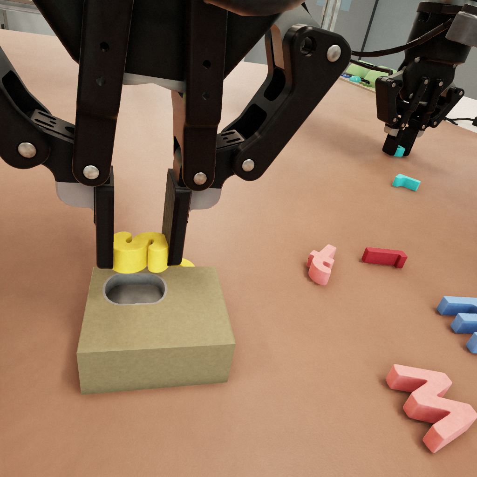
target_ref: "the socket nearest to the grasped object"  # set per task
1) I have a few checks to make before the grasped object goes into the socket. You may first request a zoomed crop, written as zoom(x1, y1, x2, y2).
zoom(80, 180, 220, 320)
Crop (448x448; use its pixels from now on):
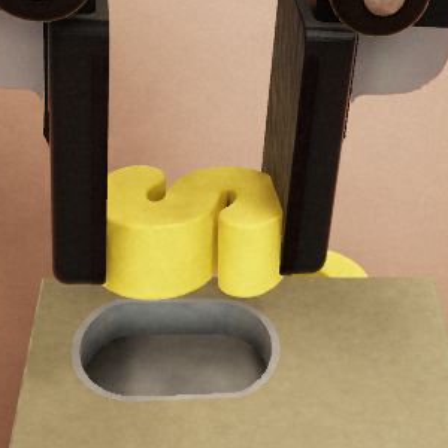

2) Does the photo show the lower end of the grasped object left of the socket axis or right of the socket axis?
right

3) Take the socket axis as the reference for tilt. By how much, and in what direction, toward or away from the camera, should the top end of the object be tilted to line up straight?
8° toward the camera

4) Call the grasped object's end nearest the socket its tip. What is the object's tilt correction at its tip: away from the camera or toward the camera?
The tip needs 8° away from the camera.

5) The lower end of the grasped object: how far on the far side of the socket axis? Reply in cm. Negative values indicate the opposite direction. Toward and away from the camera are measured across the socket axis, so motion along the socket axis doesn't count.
-0.20

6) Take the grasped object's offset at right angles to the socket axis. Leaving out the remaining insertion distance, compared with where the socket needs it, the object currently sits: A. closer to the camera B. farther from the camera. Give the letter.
A
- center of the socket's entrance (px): [177, 346]
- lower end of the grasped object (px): [191, 264]
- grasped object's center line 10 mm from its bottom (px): [191, 199]
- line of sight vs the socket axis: 49°
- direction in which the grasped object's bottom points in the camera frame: [-0.11, 0.91, 0.40]
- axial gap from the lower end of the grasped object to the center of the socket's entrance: 1.62 cm
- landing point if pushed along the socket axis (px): [190, 354]
